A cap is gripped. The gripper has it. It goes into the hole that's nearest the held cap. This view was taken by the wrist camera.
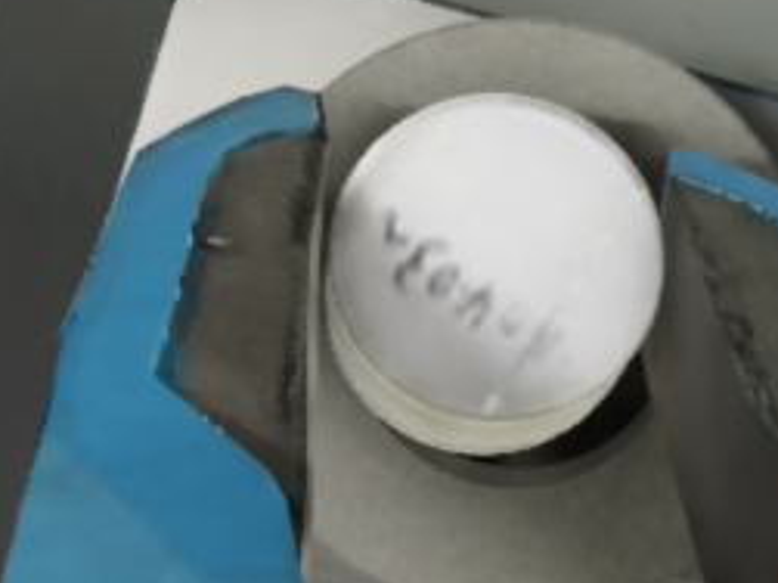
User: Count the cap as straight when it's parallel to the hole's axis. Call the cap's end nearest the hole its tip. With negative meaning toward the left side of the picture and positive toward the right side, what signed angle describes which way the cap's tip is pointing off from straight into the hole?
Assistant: -8°

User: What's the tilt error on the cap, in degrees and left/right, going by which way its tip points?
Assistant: 8° left

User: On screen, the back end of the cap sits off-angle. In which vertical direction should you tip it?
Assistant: Down

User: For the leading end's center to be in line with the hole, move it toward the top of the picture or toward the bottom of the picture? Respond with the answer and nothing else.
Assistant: Down
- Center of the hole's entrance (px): (514, 319)
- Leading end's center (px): (483, 295)
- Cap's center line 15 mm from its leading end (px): (492, 268)
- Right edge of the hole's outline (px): (685, 319)
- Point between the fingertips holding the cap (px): (491, 198)
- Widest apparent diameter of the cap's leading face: 314 px
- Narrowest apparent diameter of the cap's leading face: 306 px
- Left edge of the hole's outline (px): (345, 318)
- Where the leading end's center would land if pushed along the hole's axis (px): (487, 290)
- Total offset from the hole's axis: 5 mm
